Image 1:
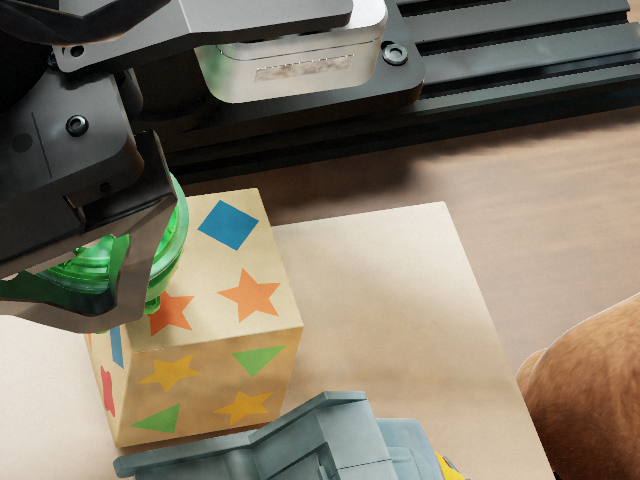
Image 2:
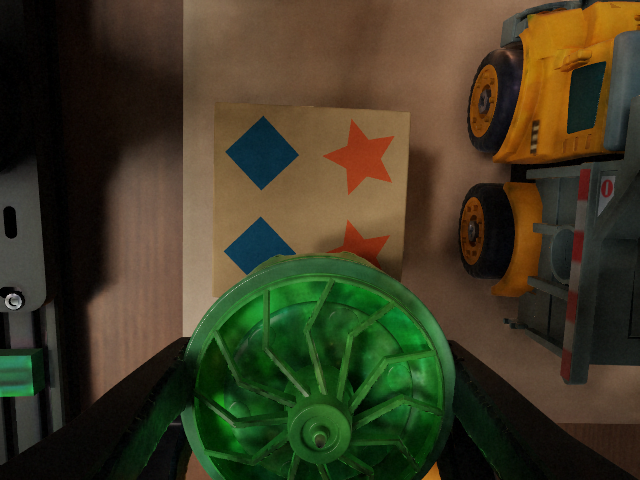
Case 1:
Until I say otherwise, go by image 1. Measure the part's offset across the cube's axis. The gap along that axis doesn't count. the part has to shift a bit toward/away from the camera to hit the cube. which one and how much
away, 15 mm
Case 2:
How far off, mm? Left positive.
30 mm
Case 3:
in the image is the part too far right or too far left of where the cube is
too far left
